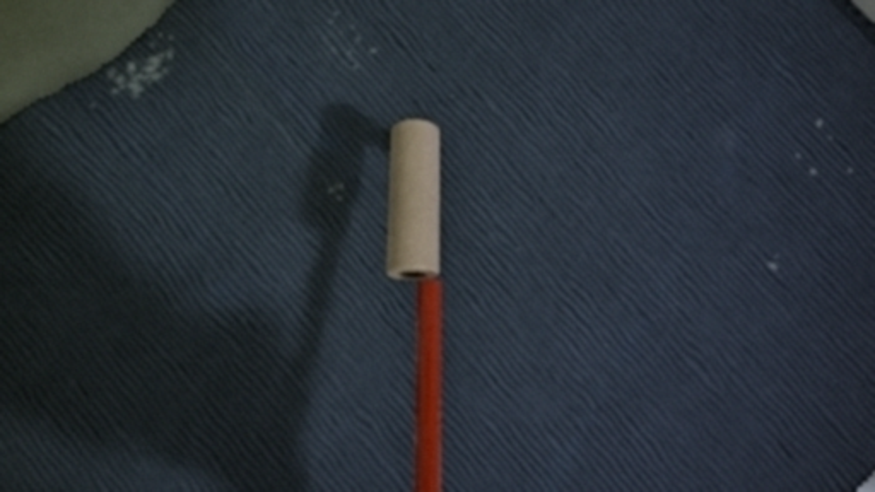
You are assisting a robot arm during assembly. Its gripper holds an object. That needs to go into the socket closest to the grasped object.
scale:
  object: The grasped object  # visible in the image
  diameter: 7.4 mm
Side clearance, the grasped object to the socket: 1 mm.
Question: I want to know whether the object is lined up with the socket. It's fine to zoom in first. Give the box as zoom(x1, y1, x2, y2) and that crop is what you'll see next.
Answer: zoom(330, 240, 510, 420)
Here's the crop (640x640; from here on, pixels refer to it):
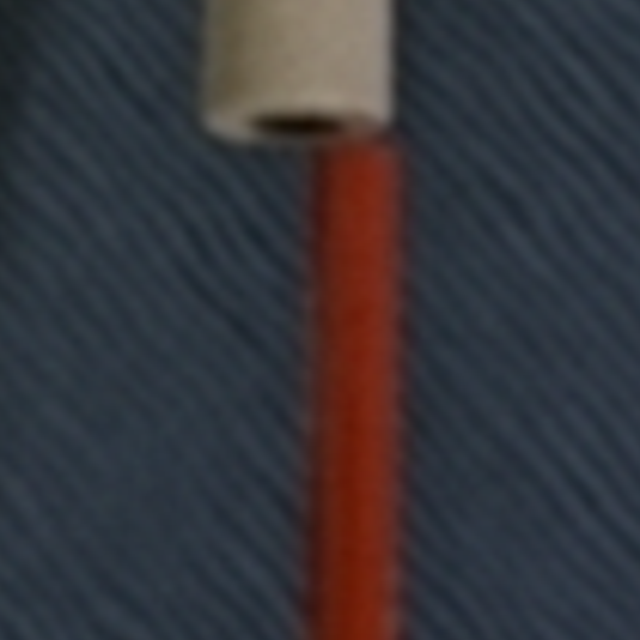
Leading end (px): (354, 152)
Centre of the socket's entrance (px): (295, 124)
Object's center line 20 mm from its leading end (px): (352, 380)
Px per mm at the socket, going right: 11.3
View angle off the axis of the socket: 77 degrees
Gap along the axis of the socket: 2.6 mm
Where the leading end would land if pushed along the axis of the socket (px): (354, 123)
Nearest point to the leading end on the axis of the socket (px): (295, 153)
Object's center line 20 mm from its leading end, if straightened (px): (351, 380)
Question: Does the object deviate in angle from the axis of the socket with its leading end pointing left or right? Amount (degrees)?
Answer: 0 degrees
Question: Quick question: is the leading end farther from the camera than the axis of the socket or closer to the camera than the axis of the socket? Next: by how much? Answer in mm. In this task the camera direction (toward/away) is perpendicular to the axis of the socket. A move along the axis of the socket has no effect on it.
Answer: Unclear from this view: somewhere between 7.0 mm closer and 4.0 mm farther. A closer look or another angle would help.
